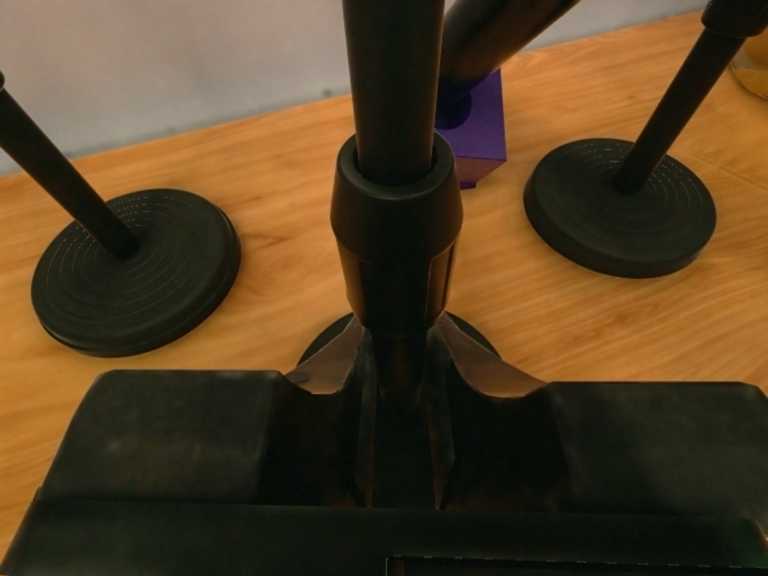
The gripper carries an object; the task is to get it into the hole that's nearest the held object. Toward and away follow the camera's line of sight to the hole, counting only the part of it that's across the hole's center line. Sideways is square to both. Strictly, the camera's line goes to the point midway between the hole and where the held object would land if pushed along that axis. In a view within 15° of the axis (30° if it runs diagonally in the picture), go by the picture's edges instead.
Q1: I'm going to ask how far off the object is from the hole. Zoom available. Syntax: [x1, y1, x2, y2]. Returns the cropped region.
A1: [320, 0, 530, 210]
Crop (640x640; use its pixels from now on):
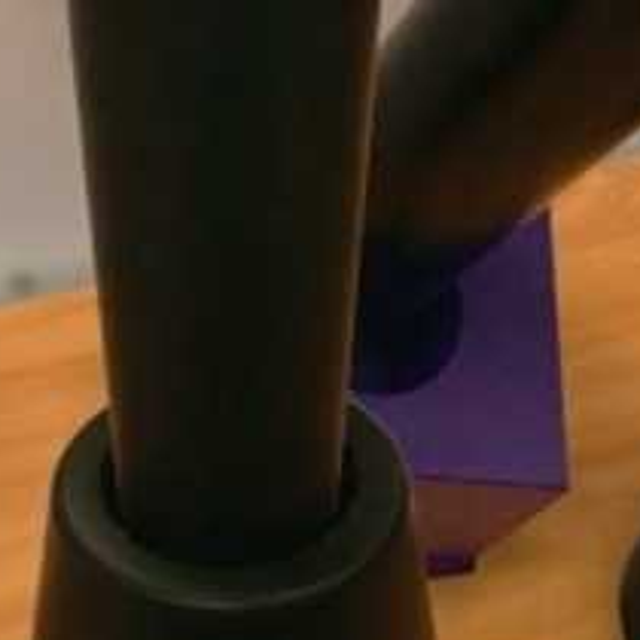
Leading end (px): [368, 222]
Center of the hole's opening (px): [369, 295]
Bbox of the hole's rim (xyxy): [272, 197, 462, 395]
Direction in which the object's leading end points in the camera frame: [-0.36, -0.01, 0.93]
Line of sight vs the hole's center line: 38.9 degrees
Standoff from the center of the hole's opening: 8.7 mm
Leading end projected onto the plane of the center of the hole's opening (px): [349, 251]
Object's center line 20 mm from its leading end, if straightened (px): [418, 147]
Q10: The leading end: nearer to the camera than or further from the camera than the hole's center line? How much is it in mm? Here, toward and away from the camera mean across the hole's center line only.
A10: 4.6 mm further
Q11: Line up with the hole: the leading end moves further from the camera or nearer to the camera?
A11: Nearer
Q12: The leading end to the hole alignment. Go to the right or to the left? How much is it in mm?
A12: 7.8 mm right
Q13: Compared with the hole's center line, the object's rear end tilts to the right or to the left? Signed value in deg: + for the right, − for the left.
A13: 7.5
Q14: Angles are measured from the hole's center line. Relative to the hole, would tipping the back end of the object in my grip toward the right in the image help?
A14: No
